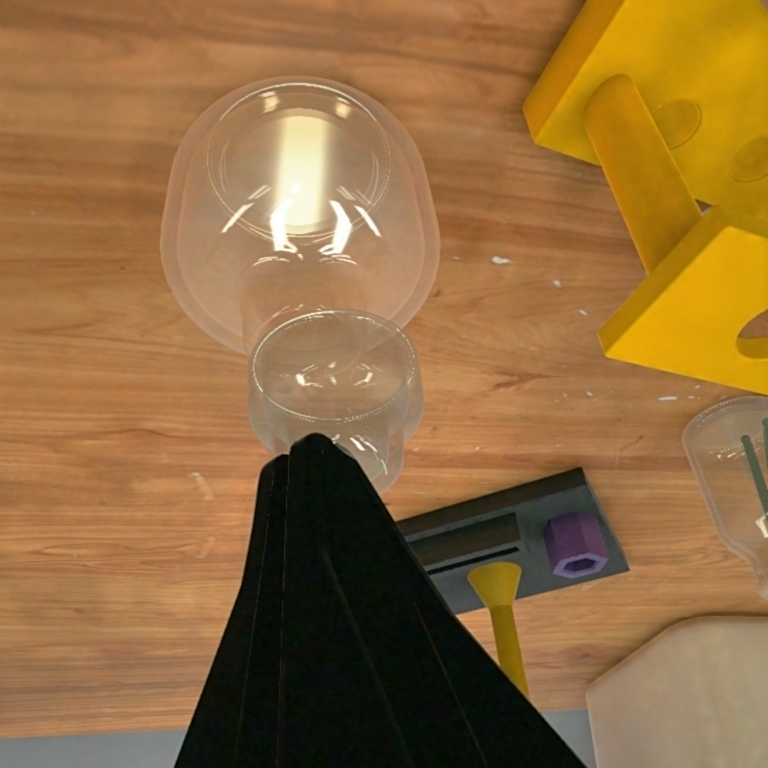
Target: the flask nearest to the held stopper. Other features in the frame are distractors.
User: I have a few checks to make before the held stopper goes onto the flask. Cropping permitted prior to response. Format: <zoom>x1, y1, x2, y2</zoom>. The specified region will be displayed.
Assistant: <zoom>200, 190, 510, 500</zoom>
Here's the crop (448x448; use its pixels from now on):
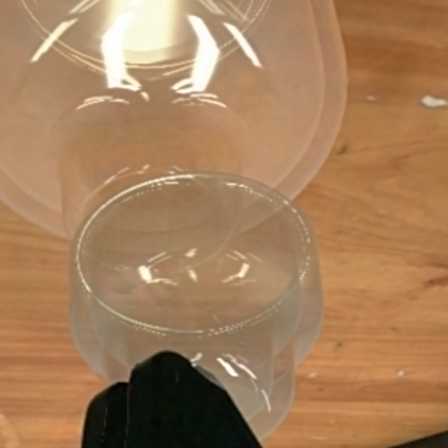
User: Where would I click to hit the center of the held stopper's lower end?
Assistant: (194, 258)
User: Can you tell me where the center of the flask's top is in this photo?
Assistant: (153, 225)
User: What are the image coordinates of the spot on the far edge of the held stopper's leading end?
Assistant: (196, 336)
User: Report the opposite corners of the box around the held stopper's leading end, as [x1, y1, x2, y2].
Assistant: [68, 167, 317, 336]
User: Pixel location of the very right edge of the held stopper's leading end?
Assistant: (317, 253)
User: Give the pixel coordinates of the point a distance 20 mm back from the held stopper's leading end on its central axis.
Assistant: (200, 359)
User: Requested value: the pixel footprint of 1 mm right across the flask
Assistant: 5.9
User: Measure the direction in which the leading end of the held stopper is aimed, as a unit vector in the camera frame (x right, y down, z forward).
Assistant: [-0.09, -0.75, 0.66]
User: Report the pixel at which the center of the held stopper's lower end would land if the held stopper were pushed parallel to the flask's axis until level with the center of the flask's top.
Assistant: (189, 190)
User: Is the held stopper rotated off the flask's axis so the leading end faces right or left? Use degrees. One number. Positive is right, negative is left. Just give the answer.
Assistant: 0
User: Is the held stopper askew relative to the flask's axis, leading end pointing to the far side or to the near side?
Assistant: Far side
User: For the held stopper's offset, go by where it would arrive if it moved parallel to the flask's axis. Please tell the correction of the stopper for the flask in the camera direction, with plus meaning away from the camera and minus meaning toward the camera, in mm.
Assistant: +8.2 mm
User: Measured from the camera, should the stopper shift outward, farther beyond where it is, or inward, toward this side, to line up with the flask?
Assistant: Outward
